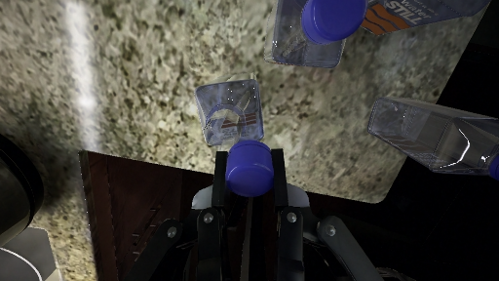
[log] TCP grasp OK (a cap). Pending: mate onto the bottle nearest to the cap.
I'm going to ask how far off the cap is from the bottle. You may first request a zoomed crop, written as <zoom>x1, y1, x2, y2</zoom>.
<zoom>140, 60, 310, 230</zoom>
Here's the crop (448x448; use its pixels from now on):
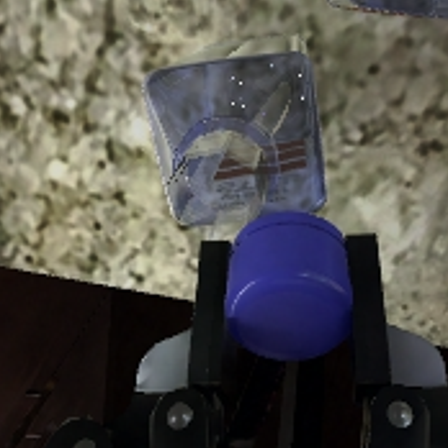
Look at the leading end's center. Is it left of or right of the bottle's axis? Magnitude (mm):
22.1 mm right
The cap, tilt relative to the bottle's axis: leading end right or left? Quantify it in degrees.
4° left
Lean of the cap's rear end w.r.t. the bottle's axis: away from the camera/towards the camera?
away
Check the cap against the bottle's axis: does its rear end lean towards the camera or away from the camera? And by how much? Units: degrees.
15° away
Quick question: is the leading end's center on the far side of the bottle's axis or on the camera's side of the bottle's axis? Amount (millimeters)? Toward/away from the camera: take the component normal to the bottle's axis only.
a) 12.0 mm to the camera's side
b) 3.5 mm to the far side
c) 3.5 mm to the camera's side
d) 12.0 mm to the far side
d
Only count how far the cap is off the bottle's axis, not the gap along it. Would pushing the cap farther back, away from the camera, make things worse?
Yes
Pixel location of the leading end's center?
(290, 258)
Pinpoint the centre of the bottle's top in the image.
(216, 195)
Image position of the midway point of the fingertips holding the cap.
(290, 251)
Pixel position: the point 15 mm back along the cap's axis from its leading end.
(290, 300)
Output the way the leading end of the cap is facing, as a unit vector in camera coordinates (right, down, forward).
[0.00, -0.60, 0.80]
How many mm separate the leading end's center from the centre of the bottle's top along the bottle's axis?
4.8 mm
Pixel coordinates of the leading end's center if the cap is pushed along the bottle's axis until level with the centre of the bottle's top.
(290, 250)
